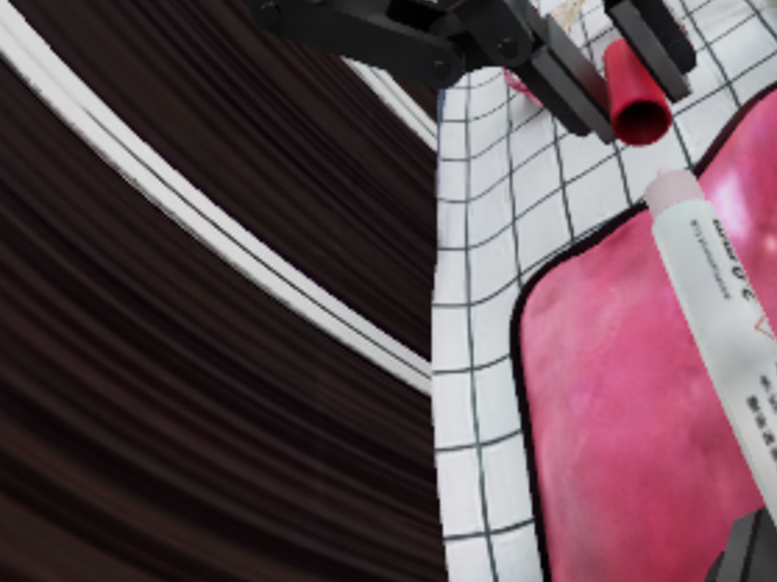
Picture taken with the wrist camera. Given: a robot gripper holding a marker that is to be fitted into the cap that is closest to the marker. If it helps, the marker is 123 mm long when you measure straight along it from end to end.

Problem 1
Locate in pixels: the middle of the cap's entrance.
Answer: (642, 123)

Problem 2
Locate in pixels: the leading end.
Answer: (661, 167)

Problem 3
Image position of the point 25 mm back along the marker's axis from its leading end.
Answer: (698, 255)

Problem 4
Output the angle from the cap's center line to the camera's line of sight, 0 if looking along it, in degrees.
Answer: 35.6

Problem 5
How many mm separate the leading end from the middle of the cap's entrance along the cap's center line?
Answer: 25 mm

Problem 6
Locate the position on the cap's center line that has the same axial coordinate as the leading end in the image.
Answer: (658, 182)

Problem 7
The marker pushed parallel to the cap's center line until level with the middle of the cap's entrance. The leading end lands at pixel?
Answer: (645, 109)

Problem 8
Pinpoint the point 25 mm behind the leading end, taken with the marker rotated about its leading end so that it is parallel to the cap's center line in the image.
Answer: (683, 241)

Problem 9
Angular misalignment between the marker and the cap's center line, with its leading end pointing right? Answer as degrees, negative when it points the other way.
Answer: -5.1

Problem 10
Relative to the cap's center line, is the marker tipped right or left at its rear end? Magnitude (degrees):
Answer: 5.1° right

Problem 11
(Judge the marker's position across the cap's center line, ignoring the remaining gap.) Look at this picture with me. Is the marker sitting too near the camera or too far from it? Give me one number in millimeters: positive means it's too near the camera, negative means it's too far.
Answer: +4 mm

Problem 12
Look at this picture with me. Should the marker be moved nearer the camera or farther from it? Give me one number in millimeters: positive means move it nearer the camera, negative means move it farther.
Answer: -4 mm

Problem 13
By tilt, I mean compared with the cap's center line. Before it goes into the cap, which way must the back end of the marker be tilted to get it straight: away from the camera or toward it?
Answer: The back end must be tilted 14.4° toward the camera.

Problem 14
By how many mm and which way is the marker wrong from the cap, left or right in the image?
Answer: 2 mm right

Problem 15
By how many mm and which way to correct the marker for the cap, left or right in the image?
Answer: 2 mm left

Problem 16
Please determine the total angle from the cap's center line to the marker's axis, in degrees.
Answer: 15.3
